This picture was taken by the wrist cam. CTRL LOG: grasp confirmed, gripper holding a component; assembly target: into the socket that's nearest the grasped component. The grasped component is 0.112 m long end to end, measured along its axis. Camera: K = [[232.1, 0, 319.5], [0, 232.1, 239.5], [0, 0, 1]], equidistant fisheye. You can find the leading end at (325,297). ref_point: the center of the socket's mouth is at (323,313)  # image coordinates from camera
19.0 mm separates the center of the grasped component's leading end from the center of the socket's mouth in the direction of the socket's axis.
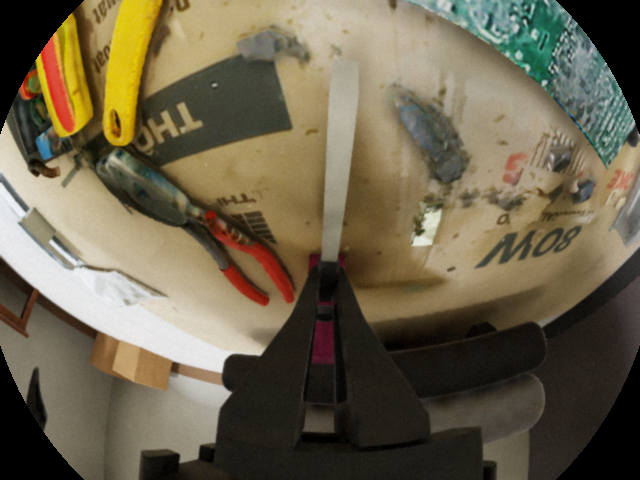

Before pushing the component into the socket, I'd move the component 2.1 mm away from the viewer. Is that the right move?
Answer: Not yet. That move goes the wrong way. Shift the component 2.1 mm toward the viewer. Then guide it straight in.
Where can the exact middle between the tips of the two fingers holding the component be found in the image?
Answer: (327,273)
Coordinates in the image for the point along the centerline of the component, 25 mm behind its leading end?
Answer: (327,275)
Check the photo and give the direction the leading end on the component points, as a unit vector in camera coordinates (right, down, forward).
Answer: [-0.02, 0.63, 0.78]
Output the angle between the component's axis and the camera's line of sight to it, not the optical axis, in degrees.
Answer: 25
